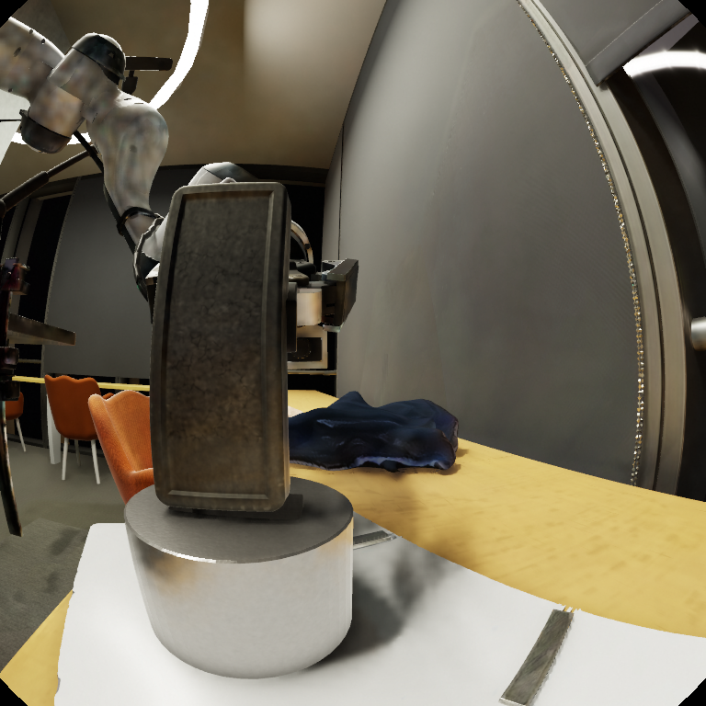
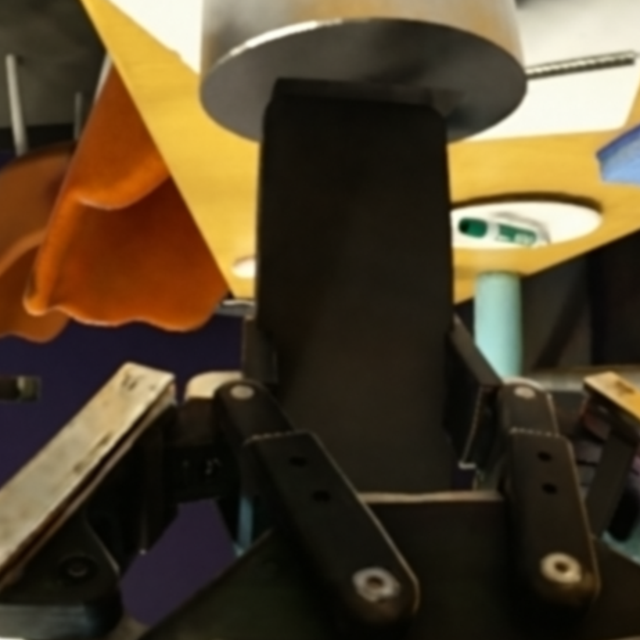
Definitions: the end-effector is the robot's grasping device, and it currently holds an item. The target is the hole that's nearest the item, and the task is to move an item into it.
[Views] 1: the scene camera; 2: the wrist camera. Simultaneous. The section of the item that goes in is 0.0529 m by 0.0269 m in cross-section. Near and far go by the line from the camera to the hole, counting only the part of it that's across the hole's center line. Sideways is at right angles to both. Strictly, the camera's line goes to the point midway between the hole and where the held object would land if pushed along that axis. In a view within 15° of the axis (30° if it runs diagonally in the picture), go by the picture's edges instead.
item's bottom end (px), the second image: (348, 116)
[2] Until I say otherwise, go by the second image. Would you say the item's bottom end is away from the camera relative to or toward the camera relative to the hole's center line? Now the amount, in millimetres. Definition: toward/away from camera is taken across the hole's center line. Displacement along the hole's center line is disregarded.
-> away, 3.9 mm
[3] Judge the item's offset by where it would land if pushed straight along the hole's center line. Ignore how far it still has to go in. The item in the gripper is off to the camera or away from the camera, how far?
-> Away from the camera, 3.9 mm.
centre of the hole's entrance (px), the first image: (237, 503)
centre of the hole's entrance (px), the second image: (364, 103)
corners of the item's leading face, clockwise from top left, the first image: (161, 508), (183, 489), (284, 493), (281, 515)
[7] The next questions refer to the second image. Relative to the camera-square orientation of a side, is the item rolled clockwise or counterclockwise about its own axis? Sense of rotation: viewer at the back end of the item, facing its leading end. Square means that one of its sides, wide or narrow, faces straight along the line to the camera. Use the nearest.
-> clockwise
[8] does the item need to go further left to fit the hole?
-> no
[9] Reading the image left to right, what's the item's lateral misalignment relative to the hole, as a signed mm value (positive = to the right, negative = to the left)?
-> -4.7 mm
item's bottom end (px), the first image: (226, 502)
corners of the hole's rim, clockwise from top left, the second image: (274, 77), (470, 91), (437, 127), (265, 118)
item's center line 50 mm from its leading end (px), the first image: (220, 377)
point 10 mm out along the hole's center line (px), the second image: (366, 136)
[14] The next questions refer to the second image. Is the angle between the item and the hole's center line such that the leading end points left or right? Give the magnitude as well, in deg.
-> right, 1 degree
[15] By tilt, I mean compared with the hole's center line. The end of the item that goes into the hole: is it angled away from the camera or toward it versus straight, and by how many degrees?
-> Away from the camera, 2°
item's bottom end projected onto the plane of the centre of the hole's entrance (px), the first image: (226, 506)
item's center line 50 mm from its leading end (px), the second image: (350, 284)
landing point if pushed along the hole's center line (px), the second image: (348, 109)
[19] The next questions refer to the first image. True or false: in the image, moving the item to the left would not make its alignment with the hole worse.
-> False
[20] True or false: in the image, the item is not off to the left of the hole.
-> False
